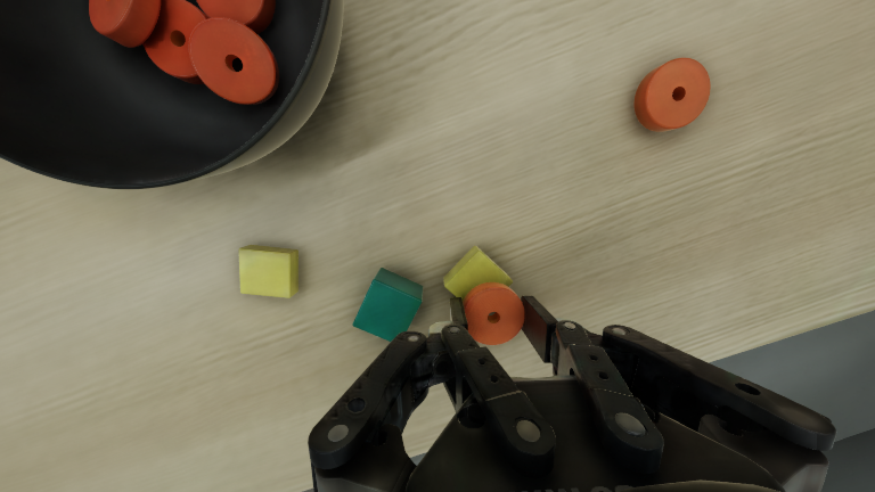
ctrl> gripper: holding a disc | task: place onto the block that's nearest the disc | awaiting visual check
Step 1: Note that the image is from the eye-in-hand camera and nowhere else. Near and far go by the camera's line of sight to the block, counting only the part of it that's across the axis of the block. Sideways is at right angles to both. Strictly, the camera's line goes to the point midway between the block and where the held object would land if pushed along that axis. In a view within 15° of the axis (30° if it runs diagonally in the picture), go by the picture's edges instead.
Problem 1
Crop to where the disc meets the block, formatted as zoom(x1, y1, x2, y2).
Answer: zoom(390, 240, 590, 440)
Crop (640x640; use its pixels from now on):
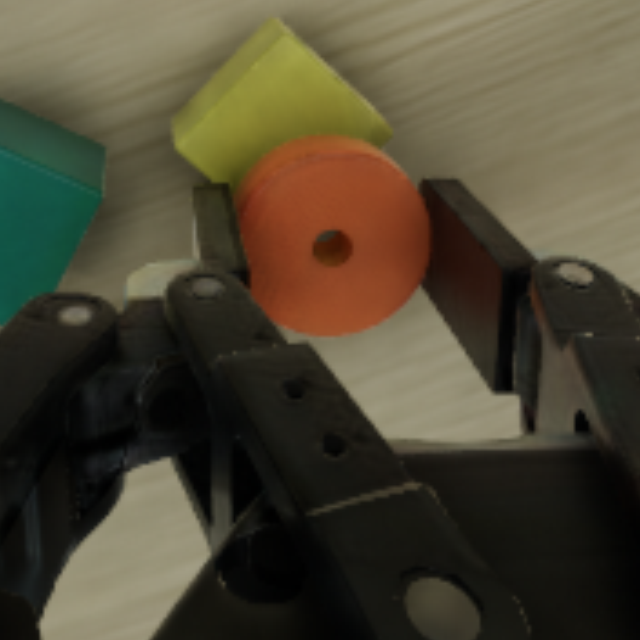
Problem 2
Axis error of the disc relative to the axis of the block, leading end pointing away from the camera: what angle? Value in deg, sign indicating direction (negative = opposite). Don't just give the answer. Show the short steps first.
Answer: If it were straight, the disc would be seen about 28° from end-on
It's seen about 27° from end-on
Its tail end leans 28 - 27 = 1° nearer to the camera, so its leading end points further from the camera
Answer: 1
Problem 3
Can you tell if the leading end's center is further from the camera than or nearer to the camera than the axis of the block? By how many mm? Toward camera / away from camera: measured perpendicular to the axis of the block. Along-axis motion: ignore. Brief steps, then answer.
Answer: Leading end at (321, 223), block at (285, 142)
Gap along the axis ≈ 3.6 mm
Pushed straight on, it lands at (317, 215)
Its miss has a component of 79.8 px further from the camera
Scale that way ≈ 4.74 px/mm
Offset = 79.8 / 4.74 = 16.8 mm
Answer: further, 16.8 mm
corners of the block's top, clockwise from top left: (285, 31), (398, 135), (284, 247), (172, 149)
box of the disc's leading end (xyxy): [227, 132, 415, 310]
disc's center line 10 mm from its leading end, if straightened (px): (333, 248)
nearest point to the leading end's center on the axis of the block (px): (288, 149)
